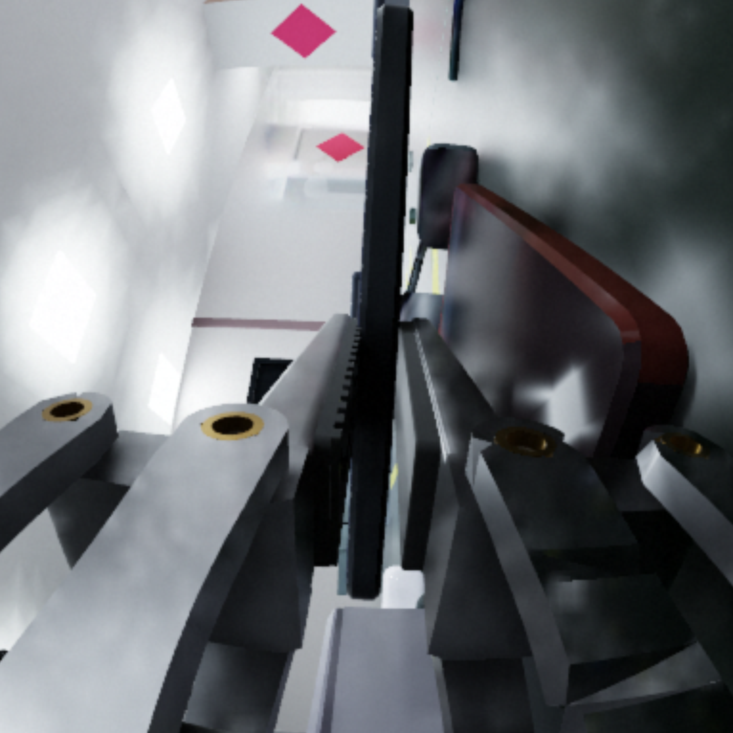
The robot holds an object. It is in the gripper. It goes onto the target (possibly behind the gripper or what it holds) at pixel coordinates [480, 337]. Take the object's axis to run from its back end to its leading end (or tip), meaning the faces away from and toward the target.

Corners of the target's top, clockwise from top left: [454, 182], [644, 341], [504, 646], [437, 337]
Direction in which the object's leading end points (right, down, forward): [1.00, 0.06, -0.01]
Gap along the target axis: 29 mm
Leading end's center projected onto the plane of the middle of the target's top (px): [477, 340]
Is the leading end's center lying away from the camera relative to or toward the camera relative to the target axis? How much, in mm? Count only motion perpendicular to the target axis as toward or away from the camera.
Can't tell exactly from this view: somewhere between 5 mm toward and 6 mm away. I'd look again from closer, or from another side.
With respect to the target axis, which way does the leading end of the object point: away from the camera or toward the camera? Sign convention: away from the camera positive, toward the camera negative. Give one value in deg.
-1
